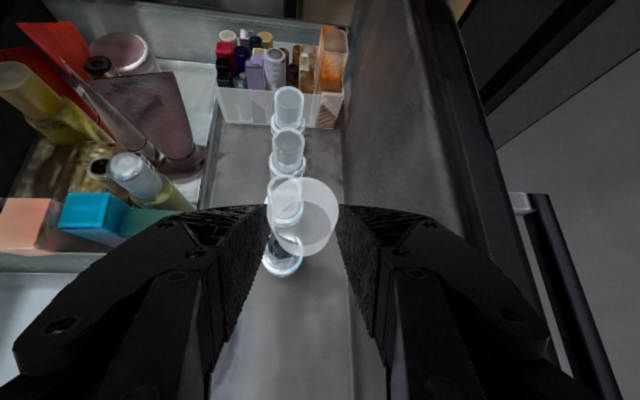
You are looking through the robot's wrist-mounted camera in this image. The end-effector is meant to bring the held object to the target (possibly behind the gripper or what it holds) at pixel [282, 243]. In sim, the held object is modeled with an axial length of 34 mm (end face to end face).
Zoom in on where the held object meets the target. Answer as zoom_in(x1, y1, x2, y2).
zoom_in(230, 170, 360, 300)
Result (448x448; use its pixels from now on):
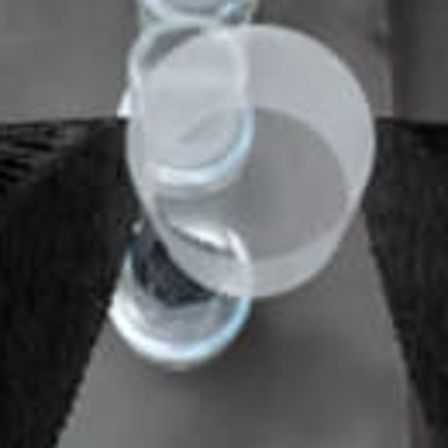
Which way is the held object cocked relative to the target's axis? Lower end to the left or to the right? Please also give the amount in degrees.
Right, 5°
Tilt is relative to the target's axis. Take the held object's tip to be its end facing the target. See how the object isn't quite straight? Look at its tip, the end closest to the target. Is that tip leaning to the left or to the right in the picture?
Right
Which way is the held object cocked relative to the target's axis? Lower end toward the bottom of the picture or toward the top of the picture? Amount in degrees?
Up, 2°
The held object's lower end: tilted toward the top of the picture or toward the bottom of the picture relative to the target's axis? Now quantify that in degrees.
Up, 2°
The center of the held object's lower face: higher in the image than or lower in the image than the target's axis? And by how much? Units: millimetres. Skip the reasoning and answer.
Lower, 6.3 mm
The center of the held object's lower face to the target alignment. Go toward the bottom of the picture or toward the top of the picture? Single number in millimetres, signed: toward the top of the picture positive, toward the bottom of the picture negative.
6.3
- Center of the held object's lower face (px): (252, 199)
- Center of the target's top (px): (181, 254)
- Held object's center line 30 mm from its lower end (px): (251, 144)
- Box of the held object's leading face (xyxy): [154, 108, 349, 297]
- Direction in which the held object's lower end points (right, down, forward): [-0.06, 0.34, 0.94]
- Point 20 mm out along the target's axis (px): (182, 235)
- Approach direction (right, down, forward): [-0.14, 0.36, 0.92]
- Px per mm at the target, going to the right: 4.2
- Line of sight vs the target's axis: 12°
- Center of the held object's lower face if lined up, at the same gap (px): (185, 158)
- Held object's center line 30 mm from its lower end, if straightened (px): (271, 138)
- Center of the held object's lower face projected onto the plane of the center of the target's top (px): (226, 282)
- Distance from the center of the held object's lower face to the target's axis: 12.8 mm
